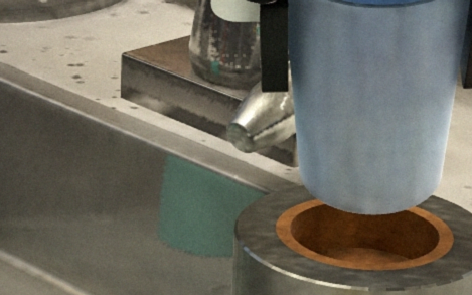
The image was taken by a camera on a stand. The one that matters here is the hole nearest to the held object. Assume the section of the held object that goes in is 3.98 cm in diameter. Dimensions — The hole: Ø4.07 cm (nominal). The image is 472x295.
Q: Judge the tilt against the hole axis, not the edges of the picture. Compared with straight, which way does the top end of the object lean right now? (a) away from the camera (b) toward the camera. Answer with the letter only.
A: b
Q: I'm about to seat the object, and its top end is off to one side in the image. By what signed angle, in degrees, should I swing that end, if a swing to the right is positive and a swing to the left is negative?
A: 2°
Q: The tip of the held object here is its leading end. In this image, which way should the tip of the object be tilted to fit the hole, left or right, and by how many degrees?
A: Left, 2 degrees
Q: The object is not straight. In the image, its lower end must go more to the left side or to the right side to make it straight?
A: left
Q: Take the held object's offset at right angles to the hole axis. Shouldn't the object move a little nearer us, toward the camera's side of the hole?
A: No
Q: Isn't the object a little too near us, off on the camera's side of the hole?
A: Yes
